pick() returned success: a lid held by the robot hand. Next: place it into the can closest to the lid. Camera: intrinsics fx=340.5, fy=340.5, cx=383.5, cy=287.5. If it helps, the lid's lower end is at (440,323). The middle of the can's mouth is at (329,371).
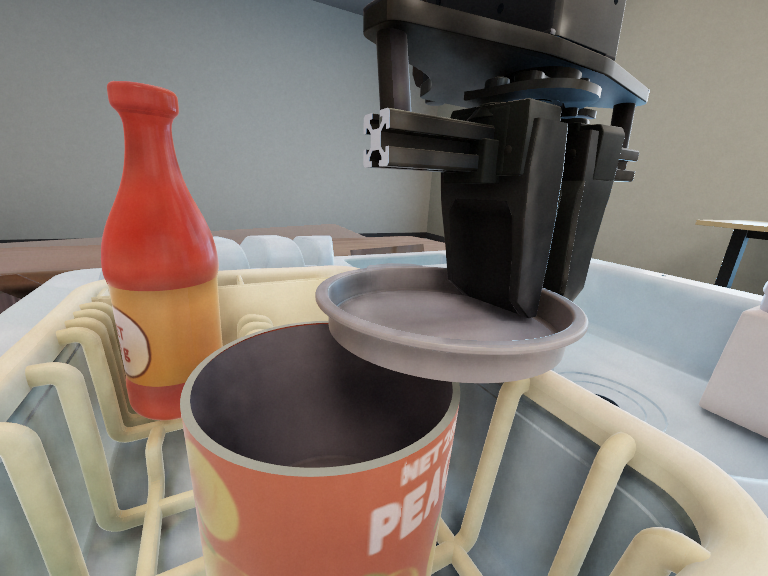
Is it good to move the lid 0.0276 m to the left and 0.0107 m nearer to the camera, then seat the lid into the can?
Yes. It's already straight, so go ahead.

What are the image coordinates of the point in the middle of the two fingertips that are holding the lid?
(512,302)

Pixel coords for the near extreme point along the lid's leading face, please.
(460,383)

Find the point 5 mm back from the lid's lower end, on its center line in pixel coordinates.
(442,305)

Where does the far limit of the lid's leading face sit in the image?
(430,292)

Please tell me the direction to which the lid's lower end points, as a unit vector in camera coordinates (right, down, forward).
[-0.06, 0.96, 0.27]

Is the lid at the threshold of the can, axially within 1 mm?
no

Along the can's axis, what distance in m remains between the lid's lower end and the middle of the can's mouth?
0.0100 m

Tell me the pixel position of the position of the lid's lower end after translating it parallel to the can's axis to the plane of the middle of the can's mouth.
(436,357)

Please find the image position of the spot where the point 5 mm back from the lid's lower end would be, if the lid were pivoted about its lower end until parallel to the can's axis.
(442,306)
